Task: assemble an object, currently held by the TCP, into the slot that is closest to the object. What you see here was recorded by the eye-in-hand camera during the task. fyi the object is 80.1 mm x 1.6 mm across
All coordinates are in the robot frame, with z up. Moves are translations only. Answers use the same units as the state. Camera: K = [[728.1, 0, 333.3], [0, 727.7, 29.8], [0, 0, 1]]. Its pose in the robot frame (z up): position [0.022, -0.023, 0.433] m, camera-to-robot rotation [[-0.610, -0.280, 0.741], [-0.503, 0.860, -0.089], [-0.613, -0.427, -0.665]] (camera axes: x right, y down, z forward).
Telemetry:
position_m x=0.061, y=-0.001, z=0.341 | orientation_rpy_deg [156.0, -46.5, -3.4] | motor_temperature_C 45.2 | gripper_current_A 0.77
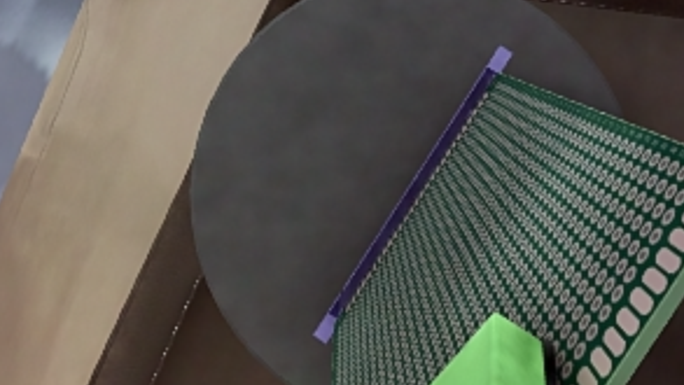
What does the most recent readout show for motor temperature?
45.2 C
